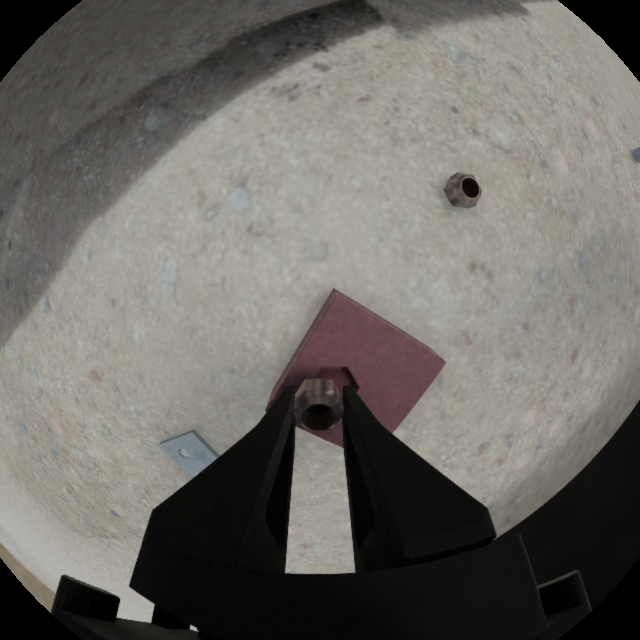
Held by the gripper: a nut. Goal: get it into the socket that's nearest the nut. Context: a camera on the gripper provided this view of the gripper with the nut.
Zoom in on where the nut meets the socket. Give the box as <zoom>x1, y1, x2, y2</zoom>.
<zoom>230, 300, 380, 450</zoom>
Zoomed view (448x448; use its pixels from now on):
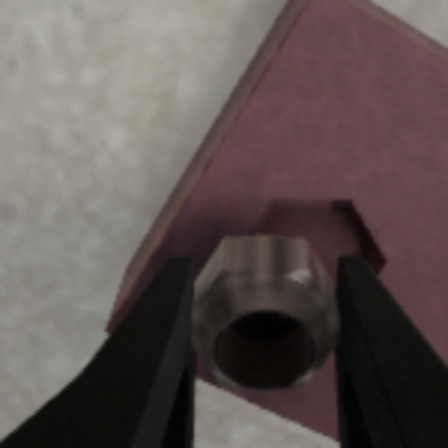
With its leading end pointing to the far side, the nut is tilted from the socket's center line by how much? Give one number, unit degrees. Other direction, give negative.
-1
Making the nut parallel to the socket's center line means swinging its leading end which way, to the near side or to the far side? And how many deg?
Far side, 1°
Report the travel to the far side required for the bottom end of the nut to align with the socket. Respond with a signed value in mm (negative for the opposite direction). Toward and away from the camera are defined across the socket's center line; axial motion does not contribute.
8
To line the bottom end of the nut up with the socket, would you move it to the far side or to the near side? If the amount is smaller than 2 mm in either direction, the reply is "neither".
Far side
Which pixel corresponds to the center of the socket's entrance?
(310, 261)
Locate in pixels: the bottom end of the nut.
(263, 291)
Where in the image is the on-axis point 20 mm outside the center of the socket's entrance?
(316, 321)
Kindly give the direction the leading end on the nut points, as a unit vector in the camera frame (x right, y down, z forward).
[-0.01, -0.25, 0.97]
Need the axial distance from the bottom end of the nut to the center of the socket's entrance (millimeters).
24 mm
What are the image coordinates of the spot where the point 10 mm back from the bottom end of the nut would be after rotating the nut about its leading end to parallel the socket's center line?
(263, 327)
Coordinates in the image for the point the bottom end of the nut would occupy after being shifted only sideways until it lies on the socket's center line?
(317, 334)
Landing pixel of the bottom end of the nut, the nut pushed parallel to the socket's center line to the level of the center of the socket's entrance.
(264, 223)
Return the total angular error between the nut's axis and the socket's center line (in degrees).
1°
